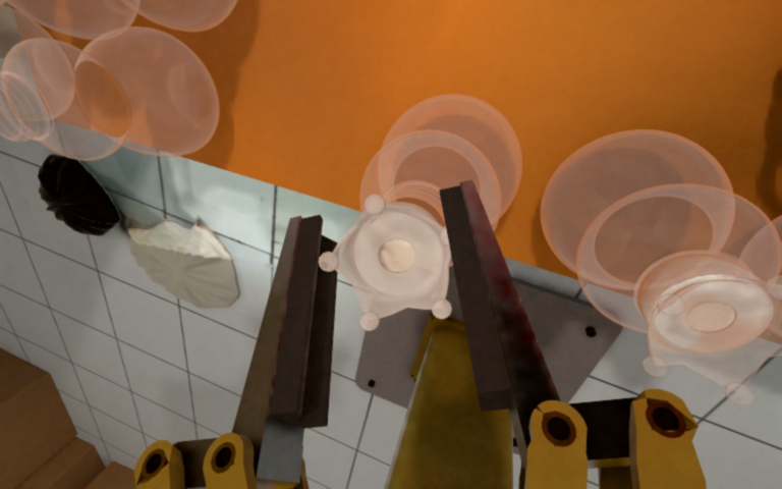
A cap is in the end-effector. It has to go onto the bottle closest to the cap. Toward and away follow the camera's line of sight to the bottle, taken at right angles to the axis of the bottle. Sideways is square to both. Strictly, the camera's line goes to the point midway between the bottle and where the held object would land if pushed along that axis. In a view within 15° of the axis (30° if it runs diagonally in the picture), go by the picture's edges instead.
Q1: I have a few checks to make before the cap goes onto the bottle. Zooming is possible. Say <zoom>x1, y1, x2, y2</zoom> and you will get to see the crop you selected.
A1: <zoom>340, 170, 490, 320</zoom>
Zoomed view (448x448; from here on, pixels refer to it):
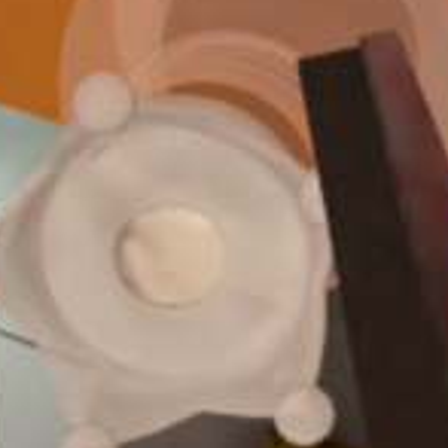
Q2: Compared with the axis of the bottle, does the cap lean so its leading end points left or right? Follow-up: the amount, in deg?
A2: 4° left
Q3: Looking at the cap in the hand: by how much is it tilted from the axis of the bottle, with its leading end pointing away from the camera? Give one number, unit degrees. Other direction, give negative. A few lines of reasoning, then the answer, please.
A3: Leading end at [180, 224]
30 mm back along its center line: [154, 297]
If it were straight, that would be at [113, 332]
The difference has a component of 46.4 px closer to the camera
At about 6.6 px/mm, that's 46.4 / 6.6 = 7.0 mm
Its tail end leans asin(7.0 / 30) = 13° that way, so its leading end points farther from the camera
So: 13
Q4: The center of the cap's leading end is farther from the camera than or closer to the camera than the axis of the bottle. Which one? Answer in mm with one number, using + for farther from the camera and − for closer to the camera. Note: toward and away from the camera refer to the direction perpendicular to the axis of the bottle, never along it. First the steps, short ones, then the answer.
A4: Leading end at [180, 224], bottle at [209, 186]
Gap along the axis ≈ 6.1 mm
Pushed straight on, it lands at [191, 206]
Its miss has a component of 26.3 px farther from the camera
Scale that way ≈ 5.74 px/mm
Offset = 26.3 / 5.74 = 4.6 mm
So: 4.6
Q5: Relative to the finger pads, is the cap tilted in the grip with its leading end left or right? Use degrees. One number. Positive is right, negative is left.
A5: 1
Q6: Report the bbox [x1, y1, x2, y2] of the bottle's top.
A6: [96, 69, 330, 291]
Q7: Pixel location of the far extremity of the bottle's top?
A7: [156, 272]
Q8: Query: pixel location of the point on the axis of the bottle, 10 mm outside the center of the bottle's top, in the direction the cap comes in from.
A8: [191, 215]
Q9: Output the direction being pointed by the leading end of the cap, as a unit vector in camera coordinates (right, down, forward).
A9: [0.13, -0.29, 0.95]
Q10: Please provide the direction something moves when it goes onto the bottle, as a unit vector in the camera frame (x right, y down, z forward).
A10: [0.30, -0.44, 0.85]
